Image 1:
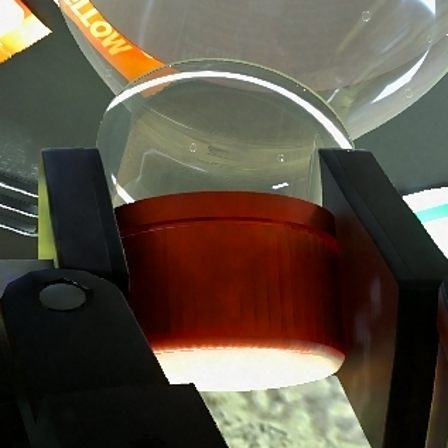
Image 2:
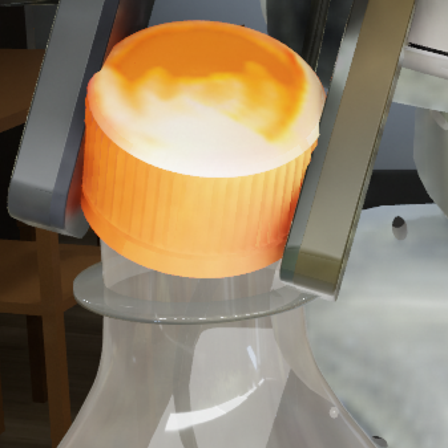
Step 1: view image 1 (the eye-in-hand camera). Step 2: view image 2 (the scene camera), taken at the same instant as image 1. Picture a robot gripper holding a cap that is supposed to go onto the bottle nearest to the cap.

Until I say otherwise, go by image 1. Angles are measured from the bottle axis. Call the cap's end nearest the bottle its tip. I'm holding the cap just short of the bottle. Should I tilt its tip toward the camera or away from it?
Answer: Away from the camera.
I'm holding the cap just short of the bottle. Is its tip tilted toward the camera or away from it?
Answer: Toward the camera.
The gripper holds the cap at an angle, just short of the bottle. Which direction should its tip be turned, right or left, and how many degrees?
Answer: Right, 12 degrees
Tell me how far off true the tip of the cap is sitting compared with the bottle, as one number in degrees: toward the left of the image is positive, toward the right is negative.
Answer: 12°
